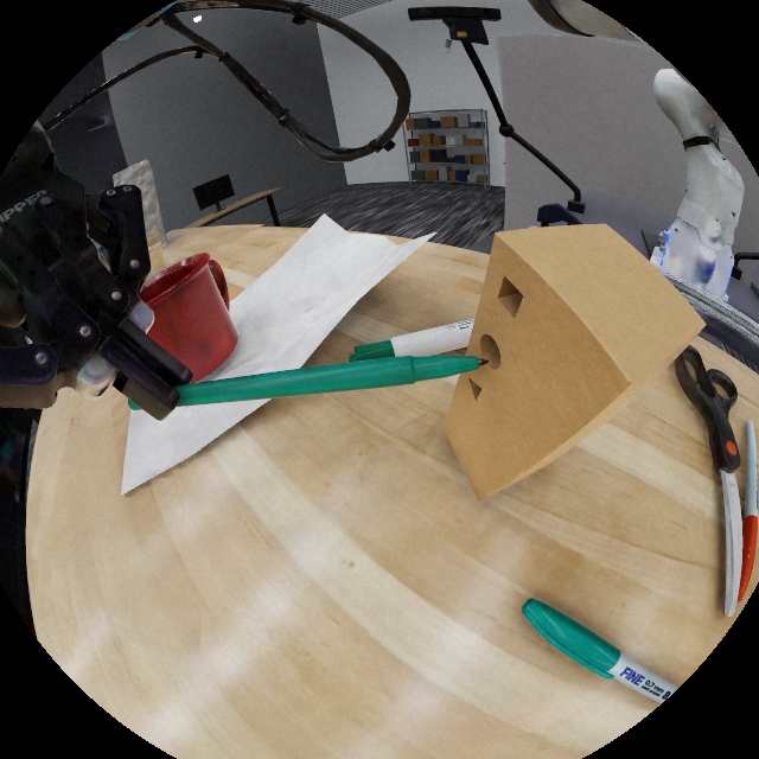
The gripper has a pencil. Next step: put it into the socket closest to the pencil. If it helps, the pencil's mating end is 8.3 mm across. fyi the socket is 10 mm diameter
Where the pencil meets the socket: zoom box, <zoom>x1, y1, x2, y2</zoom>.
<zoom>390, 280, 560, 450</zoom>
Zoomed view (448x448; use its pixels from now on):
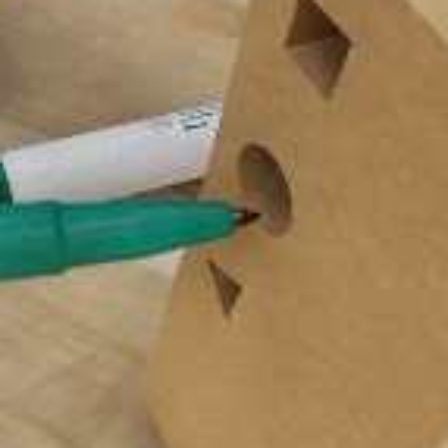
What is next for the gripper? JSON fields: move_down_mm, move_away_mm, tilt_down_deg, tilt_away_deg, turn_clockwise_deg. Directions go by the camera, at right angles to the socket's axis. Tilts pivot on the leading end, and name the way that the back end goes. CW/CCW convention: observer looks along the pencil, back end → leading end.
{"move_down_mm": -2.3, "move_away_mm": -2.4, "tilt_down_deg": 13, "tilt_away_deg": -17, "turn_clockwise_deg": 0}
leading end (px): (259, 216)
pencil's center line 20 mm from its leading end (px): (73, 235)
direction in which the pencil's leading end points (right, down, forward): [0.98, -0.10, -0.18]
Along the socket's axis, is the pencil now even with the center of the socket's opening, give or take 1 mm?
yes
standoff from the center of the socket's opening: 0.2 mm
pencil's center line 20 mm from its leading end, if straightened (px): (89, 277)
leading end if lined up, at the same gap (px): (262, 191)
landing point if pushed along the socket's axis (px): (261, 215)
